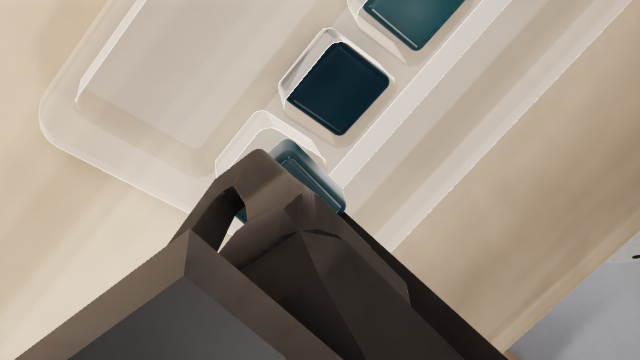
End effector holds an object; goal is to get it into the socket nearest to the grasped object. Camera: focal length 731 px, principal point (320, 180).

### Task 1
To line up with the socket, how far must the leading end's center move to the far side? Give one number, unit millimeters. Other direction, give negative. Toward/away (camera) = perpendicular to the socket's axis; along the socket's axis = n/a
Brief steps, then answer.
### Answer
Leading end at (285, 188), socket at (272, 177)
Gap along the axis ≈ 16.2 mm
Pushed straight in, it lands at (272, 153)
Its miss has a component of 22.7 px to the near side
Scale that way ≈ 3.27 px/mm
Offset = 22.7 / 3.27 = 6.9 mm
Answer: 6.9
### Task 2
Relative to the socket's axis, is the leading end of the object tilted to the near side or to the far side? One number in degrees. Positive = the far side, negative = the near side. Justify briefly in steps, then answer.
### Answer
If it were straight, the object would be seen about 36° from end-on
It's seen about 28° from end-on
Its back end leans 36 - 28 = 8° to the near side, so its leading end points to the far side
Answer: 8
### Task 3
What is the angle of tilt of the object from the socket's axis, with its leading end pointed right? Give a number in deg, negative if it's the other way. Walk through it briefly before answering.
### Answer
Leading end at (285, 188)
10 mm back along its center line: (286, 209)
If it were straight, that would be at (294, 213)
The difference has a component of 6.1 px left
At about 4.49 px/mm, that's 6.1 / 4.49 = 1.4 mm
Its back end leans asin(1.4 / 10) = 8° that way, so its leading end points right
Answer: 8
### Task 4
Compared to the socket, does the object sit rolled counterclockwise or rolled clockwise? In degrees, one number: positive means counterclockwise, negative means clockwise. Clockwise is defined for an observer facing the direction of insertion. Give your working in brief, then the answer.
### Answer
Across its leading end, its midline runs from (254, 214) to (317, 161)
Matched to the socket, that would run from (259, 218) to (312, 157)
So it's rolled about 9° clockwise
Answer: -9
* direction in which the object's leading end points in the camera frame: [-0.07, -0.45, 0.89]
